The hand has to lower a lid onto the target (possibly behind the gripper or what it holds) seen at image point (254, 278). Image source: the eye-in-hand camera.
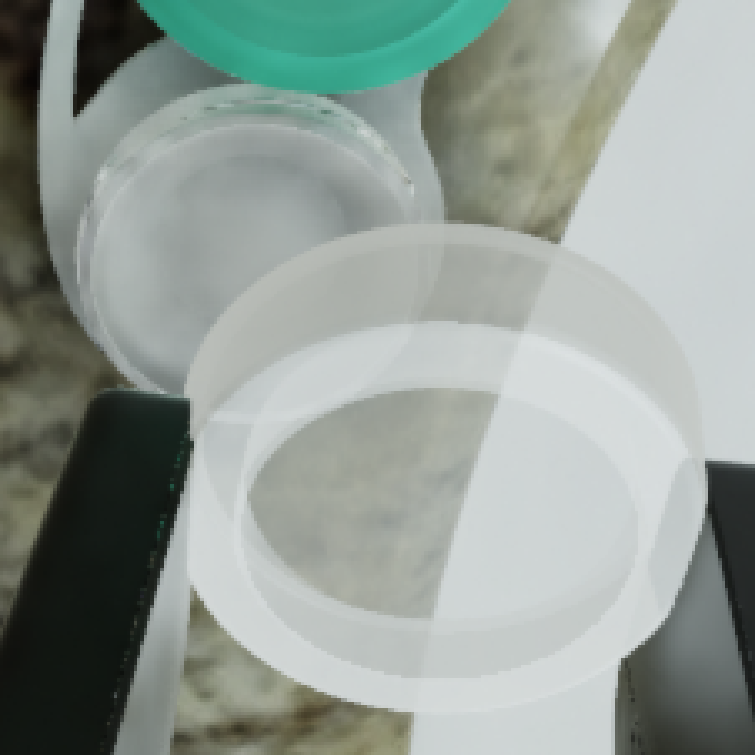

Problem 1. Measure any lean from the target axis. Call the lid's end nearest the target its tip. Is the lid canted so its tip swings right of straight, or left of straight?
Right

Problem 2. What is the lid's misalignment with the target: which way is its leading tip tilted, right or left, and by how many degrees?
Right, 10 degrees

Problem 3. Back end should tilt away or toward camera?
toward

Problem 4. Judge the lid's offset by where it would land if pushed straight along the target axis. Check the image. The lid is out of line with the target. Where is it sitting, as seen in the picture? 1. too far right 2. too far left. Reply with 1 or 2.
1

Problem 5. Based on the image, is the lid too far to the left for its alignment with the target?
No
